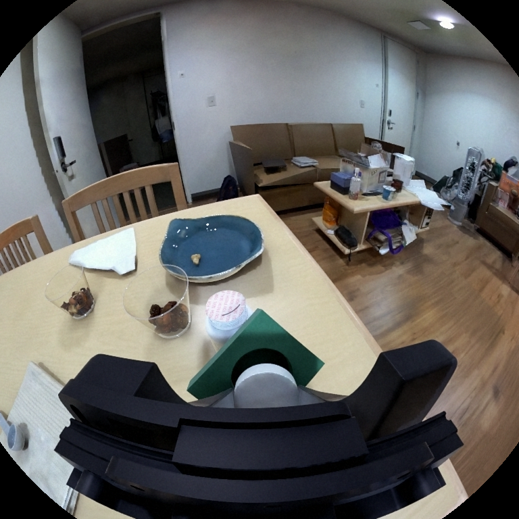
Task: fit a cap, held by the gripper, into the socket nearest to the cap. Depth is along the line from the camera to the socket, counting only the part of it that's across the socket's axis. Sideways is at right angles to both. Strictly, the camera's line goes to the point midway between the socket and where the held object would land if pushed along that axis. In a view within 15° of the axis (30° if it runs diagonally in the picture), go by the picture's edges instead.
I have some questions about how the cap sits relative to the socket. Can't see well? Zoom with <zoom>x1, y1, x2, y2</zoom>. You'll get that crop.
<zoom>190, 320, 330, 460</zoom>
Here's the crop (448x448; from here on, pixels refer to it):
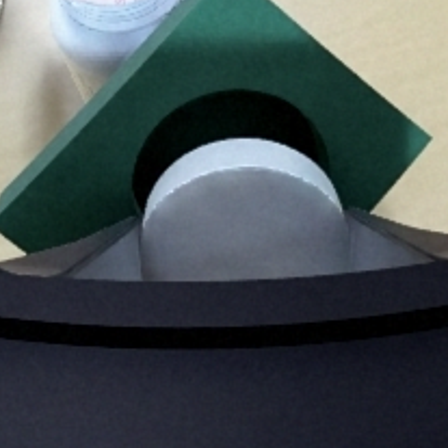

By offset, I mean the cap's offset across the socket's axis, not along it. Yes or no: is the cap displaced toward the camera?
No

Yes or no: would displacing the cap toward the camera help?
Yes

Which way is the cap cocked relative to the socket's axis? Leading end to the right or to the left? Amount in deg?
right, 9.8 degrees

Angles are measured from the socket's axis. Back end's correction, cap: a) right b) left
a

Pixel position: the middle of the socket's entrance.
[233, 183]

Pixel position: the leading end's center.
[243, 225]

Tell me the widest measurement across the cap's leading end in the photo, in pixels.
196 px

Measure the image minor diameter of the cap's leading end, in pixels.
165 px

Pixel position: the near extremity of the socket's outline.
[191, 100]

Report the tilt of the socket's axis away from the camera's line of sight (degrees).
23.6 degrees

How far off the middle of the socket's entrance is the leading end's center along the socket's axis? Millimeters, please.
5.0 mm

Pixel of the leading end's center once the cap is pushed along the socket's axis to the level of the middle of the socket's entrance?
[238, 217]

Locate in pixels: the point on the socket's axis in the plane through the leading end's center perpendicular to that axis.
[237, 191]

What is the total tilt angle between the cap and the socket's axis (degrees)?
10.1 degrees
